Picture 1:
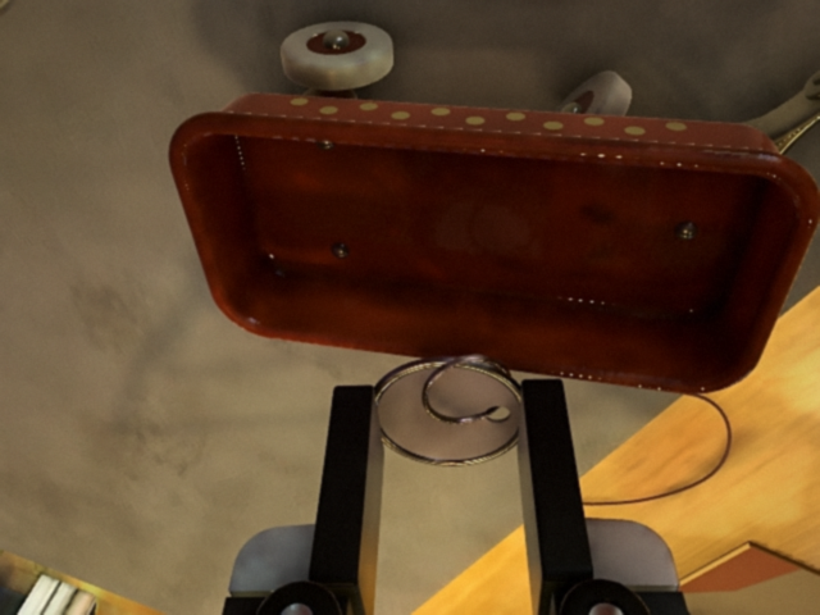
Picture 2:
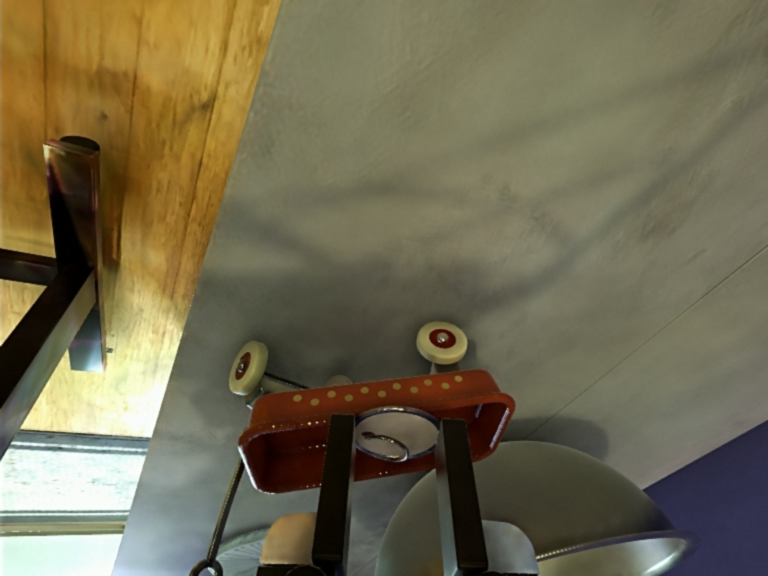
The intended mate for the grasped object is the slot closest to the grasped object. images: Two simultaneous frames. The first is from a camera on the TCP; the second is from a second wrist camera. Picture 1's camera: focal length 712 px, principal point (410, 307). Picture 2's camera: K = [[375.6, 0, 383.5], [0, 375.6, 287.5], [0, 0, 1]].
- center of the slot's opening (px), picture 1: (463, 268)
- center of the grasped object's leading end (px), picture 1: (452, 406)
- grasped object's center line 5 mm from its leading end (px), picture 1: (453, 427)
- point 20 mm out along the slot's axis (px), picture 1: (441, 353)
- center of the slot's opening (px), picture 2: (383, 449)
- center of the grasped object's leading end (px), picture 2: (393, 429)
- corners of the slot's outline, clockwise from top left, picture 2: (242, 436), (514, 400), (487, 458), (263, 493)
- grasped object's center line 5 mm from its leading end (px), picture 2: (393, 444)
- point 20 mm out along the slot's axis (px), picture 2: (393, 505)
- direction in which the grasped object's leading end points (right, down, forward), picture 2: [0.02, -0.64, 0.76]
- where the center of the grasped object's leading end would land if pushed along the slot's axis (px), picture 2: (389, 408)
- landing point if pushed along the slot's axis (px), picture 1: (460, 375)
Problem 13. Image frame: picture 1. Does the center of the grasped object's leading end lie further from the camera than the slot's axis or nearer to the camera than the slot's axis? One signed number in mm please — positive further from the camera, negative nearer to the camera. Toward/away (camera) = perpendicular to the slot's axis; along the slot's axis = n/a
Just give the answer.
+27
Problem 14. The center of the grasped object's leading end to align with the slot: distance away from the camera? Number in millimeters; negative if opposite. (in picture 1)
-27
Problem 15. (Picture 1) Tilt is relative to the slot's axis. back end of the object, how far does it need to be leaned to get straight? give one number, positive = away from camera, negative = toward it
+2.3°
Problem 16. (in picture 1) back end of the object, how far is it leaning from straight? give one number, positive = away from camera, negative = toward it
-2.3°
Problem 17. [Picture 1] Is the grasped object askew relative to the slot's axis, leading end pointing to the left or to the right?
left
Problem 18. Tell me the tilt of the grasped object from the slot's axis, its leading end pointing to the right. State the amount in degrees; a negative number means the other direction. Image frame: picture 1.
-10.6
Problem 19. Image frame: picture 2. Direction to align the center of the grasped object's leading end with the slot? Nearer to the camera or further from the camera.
further
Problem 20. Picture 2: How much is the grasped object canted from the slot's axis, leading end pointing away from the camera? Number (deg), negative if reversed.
+1.2
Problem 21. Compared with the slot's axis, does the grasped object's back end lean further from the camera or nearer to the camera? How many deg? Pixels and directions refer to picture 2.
nearer, 1.2 degrees
